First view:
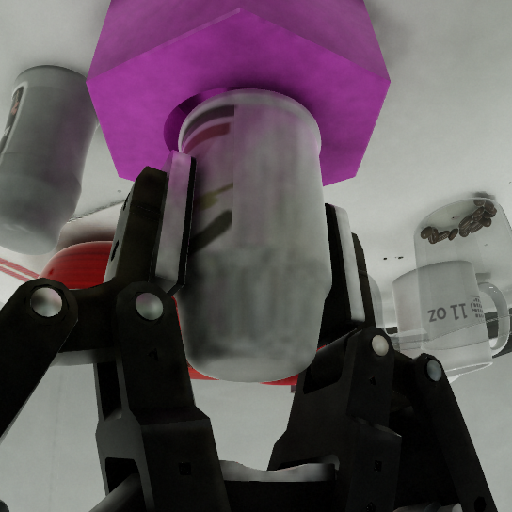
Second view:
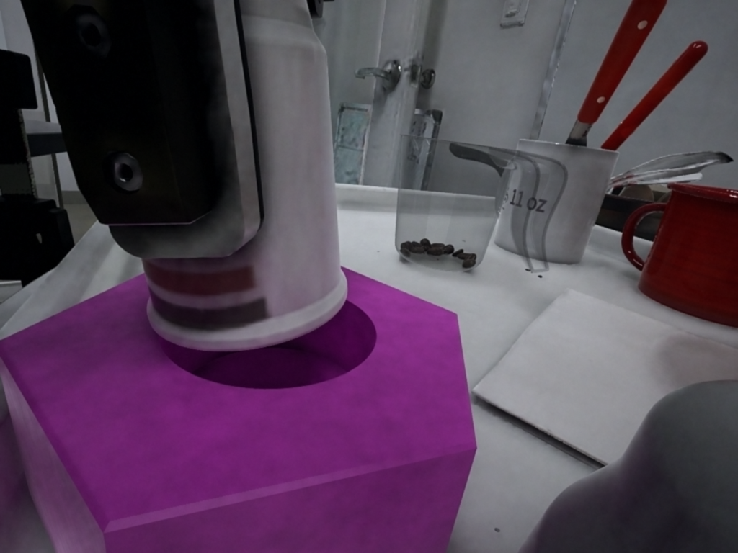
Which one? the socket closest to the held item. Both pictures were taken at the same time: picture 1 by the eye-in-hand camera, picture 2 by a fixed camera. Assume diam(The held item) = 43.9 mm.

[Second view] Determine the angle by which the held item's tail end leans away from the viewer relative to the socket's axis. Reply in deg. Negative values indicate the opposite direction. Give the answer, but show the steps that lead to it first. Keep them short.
If it were straight, the held item would be seen about 65° from end-on
It's seen about 63° from end-on
Its tail end leans 65 - 63 = 2° toward the viewer, so its leading end points away from the viewer
=> -2
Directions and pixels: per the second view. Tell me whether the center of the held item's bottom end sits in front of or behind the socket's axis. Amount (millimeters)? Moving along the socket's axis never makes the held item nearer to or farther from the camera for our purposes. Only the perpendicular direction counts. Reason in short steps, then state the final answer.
The second view: leading end at (254, 298), socket at (275, 323)
The first view: leading end at (249, 142), socket at (238, 137)
Let g be the gap along the axis, d the offset away from the second view's camera, and s the offset to the right in the second view
s ≈ -5.0 mm
In the second view it looks 5.9 mm out along the axis: 0.88 g + 0.48 d + 0.01 s = 5.9
In the first view it looks 3.6 mm across the axis (right is positive): 0.99 d - 0.16 s = 3.6
Solving: g = 5.2 mm, d = 2.8 mm
=> 2.8 mm behind
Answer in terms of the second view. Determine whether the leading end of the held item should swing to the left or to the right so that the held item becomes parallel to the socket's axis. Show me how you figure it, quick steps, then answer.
Leading end at (254, 298)
10 mm back along its center line: (248, 258)
If it were straight, that would be at (255, 258)
The difference has a component of 6.9 px to the left
At about 4.62 px/mm, that's 6.9 / 4.62 = 1.5 mm
Its tail end leans asin(1.5 / 10) = 9° that way, so its leading end points to the right
=> Left
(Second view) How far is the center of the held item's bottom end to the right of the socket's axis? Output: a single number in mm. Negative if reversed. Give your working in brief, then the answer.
Leading end at (254, 298), socket at (275, 323)
Gap along the axis ≈ 5.3 mm
Pushed straight in, it lands at (253, 317)
Its miss has a component of 21.6 px to the left
Scale that way ≈ 4.33 px/mm
Offset = 21.6 / 4.33 = 5.0 mm
=> -5.0
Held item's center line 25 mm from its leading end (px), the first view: (250, 206)
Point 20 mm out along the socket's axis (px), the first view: (238, 191)
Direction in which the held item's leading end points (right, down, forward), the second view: [0.01, 0.91, 0.42]
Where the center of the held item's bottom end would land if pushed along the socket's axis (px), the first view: (249, 129)
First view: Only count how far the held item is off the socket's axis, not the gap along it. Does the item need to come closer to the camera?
No.
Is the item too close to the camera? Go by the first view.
Yes.
